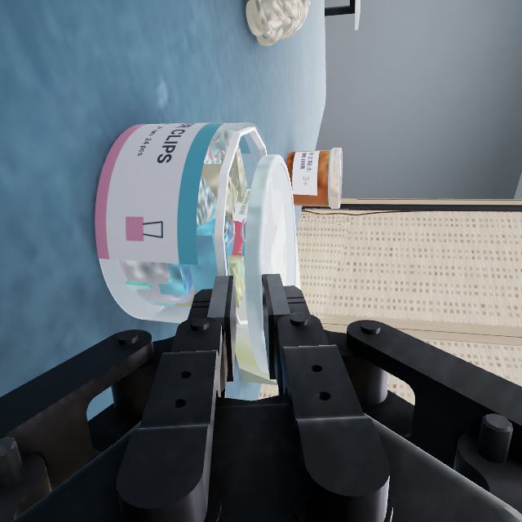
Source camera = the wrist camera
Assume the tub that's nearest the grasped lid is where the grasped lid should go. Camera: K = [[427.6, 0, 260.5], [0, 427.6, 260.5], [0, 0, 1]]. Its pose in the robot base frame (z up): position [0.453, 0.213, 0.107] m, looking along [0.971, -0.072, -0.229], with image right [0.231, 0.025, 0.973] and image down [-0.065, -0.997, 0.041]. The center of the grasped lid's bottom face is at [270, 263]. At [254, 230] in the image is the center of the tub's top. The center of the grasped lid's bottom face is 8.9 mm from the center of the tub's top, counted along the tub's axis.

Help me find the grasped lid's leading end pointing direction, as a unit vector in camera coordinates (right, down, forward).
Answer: [-0.98, 0.00, 0.21]
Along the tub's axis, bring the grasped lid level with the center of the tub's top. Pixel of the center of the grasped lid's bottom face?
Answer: [252, 262]
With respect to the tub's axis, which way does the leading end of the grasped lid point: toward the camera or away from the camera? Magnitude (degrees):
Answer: Toward, 1°
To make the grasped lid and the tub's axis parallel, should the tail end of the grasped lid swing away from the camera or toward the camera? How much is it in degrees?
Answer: Toward, 1°
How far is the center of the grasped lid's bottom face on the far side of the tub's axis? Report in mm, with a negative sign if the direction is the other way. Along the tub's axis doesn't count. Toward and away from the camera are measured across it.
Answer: 0
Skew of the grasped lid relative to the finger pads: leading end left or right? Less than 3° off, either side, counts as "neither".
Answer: Left
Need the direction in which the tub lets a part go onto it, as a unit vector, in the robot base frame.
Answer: [0.00, 0.00, -1.00]
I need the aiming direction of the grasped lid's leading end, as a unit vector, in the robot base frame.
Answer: [-0.02, -0.04, -1.00]
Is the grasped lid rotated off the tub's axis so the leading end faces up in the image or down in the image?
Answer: Down
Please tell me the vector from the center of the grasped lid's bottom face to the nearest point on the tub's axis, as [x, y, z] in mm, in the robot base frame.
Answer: [0.6, 15.9, 0.0]
